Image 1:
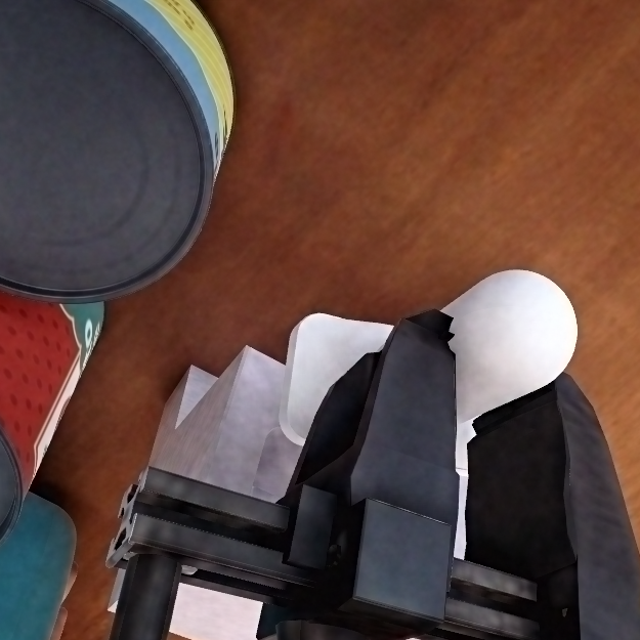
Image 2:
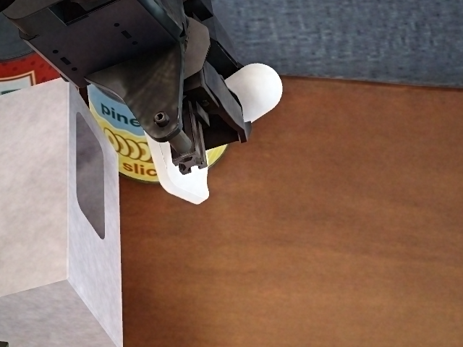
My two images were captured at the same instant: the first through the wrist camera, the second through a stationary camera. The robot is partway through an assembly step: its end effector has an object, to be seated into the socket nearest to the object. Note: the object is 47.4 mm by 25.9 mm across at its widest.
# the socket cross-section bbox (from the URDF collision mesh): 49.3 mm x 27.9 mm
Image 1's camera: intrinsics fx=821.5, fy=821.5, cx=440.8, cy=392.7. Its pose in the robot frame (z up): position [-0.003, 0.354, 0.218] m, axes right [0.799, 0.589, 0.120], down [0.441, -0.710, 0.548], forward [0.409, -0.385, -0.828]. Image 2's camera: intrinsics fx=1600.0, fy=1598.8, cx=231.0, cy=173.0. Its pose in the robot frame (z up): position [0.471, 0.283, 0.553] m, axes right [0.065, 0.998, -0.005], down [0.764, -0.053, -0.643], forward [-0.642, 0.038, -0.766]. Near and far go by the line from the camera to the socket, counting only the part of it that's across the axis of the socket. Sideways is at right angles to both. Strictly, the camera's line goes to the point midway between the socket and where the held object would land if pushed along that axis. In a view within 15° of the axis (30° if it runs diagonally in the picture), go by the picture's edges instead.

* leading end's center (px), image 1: (393, 401)
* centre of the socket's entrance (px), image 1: (354, 512)
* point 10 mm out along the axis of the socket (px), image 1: (379, 493)
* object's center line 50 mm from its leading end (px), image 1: (531, 329)
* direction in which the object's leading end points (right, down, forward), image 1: [-0.47, 0.23, 0.85]
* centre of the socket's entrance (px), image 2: (90, 175)
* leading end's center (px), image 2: (166, 149)
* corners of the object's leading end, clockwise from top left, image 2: (131, 91), (172, 111), (202, 208), (160, 190)
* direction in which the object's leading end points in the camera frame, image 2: [-0.76, 0.51, 0.41]
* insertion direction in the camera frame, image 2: [-0.94, 0.26, 0.21]
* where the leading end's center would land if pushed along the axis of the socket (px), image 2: (98, 168)
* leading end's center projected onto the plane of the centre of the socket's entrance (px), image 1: (323, 463)

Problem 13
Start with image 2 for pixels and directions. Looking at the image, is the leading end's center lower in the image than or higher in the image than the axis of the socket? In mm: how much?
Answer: higher, 1 mm

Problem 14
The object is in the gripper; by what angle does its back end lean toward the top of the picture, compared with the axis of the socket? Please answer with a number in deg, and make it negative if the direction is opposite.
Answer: 17

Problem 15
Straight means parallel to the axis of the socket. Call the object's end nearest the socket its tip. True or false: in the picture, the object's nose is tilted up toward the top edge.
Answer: False

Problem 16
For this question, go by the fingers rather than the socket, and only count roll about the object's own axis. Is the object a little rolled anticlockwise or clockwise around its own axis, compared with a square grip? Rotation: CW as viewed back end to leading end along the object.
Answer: anticlockwise

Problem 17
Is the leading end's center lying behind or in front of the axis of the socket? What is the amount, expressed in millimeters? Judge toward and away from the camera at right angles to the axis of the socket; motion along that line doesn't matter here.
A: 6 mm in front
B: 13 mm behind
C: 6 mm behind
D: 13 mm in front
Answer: B

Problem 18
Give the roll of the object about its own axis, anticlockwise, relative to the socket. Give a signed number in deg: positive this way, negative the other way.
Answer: 13

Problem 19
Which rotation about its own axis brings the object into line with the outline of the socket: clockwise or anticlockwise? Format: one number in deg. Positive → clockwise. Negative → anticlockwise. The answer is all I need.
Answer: 13

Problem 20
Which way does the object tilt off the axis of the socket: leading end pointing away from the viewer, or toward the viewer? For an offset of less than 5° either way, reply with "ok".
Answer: away

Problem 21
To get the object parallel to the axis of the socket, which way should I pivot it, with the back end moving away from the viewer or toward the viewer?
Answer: away

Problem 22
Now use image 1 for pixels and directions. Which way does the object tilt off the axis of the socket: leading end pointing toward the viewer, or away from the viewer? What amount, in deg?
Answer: away, 20°

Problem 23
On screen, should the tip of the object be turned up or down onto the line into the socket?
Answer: down

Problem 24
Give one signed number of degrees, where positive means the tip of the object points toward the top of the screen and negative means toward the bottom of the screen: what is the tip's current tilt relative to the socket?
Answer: 7
